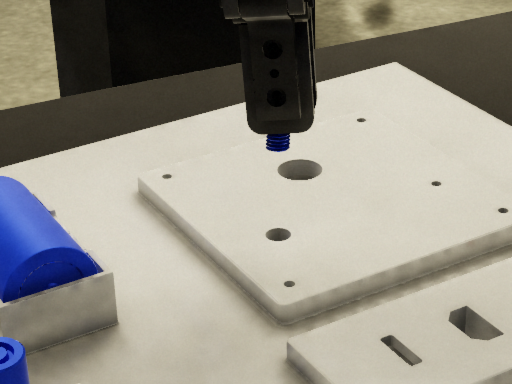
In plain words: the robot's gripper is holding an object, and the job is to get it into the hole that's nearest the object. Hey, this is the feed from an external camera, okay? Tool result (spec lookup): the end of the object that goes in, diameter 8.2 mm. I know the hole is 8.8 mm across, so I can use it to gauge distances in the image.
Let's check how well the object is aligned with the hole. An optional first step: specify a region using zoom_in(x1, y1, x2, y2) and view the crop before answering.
zoom_in(200, 130, 360, 290)
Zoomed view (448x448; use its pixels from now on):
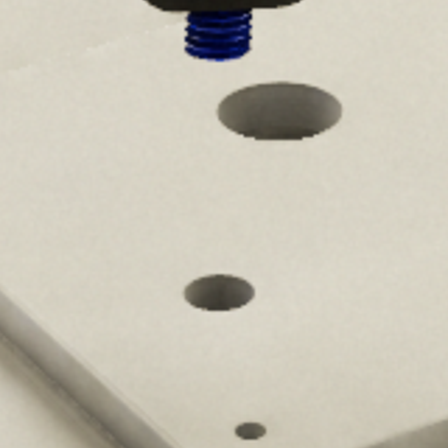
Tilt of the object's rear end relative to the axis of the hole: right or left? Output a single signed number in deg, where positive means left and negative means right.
-4
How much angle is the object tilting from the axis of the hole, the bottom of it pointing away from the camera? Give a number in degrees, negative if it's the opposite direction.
-7
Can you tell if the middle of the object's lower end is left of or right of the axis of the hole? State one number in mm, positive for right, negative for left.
0
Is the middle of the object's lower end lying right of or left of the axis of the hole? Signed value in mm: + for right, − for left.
0
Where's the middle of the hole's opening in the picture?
(219, 292)
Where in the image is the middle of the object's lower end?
(217, 50)
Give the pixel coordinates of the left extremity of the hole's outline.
(183, 293)
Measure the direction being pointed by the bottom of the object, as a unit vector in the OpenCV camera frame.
[-0.04, 0.93, 0.37]
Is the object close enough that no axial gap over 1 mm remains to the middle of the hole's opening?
No
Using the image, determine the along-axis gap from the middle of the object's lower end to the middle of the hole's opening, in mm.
34 mm
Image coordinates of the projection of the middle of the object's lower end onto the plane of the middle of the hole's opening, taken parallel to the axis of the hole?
(222, 288)
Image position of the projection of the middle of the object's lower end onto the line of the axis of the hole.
(213, 53)
